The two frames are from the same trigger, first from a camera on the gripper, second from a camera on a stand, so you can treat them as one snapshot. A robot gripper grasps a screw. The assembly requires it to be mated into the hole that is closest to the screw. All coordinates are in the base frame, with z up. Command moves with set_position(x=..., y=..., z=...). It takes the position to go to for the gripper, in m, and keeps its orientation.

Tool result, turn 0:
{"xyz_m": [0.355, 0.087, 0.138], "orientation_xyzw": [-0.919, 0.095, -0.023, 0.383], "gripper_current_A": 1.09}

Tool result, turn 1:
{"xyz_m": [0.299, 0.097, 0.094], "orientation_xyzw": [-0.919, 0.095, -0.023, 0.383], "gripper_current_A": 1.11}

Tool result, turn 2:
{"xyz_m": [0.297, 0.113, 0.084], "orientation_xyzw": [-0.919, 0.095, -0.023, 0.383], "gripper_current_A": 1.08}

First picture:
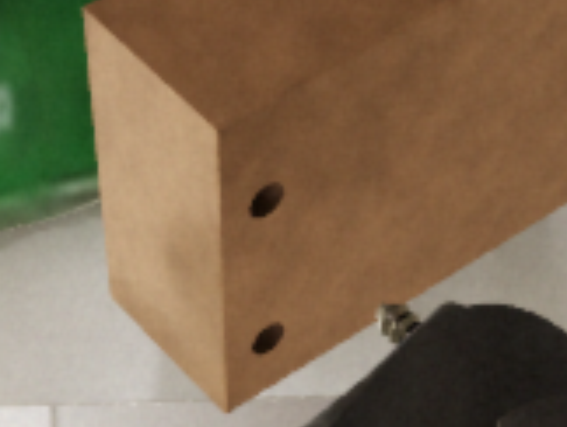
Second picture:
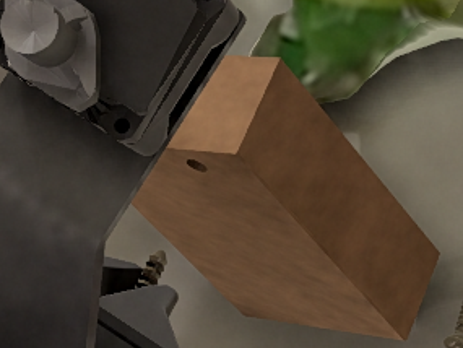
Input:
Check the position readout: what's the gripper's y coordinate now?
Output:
0.113
